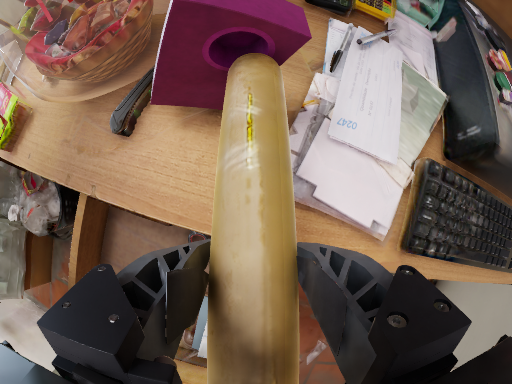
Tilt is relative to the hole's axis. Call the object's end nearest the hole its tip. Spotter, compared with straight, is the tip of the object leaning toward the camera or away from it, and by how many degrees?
Away from the camera, 19.2°

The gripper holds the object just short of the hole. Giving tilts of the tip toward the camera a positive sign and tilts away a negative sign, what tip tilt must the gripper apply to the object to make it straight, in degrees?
+19.2°

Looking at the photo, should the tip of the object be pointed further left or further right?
It should be pointed further left.

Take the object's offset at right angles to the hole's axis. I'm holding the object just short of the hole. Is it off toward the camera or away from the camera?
It's off away from the camera.

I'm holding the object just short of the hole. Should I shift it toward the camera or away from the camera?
I should shift it toward the camera.

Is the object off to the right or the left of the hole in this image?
The right

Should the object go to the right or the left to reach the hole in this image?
The left

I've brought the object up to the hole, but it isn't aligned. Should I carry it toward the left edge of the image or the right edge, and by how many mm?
The left edge, 11 mm
